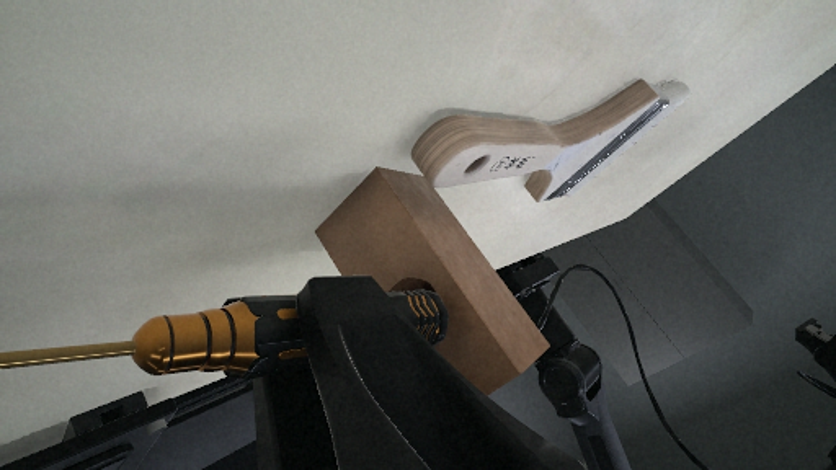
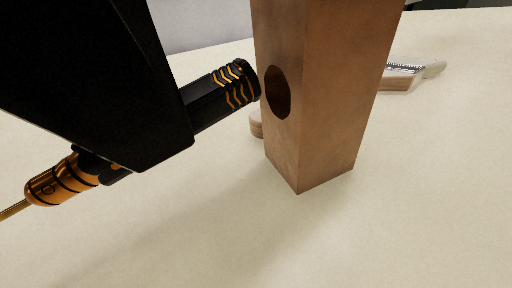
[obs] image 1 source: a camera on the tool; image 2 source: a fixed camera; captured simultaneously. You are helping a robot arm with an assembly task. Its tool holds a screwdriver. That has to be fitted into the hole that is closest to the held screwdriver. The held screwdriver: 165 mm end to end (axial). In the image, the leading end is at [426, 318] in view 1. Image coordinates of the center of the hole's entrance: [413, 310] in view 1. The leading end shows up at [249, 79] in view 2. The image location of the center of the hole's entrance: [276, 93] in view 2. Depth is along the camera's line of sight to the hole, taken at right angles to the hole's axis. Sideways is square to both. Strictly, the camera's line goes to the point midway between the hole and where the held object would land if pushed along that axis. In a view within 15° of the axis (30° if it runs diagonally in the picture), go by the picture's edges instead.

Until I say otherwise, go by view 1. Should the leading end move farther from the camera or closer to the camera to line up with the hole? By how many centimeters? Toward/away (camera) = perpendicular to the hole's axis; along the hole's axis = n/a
0.91 cm farther
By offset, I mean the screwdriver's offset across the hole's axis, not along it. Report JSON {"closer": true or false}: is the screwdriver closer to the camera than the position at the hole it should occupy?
{"closer": true}
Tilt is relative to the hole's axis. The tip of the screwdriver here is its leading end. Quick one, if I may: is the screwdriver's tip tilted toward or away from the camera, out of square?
Toward
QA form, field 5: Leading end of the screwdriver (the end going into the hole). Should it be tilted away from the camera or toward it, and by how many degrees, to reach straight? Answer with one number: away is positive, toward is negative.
10°
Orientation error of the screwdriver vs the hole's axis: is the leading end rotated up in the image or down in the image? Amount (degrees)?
9° down
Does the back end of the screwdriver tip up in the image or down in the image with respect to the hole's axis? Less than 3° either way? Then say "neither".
Up
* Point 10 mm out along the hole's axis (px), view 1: [399, 315]
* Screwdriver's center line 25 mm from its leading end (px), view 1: [370, 324]
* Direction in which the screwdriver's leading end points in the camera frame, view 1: [0.66, 0.07, 0.75]
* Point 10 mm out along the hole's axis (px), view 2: [255, 99]
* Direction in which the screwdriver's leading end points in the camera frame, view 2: [0.81, -0.54, 0.23]
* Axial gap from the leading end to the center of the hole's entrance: 0.87 cm
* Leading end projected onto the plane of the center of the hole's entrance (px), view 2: [267, 74]
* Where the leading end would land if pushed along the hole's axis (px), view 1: [438, 314]
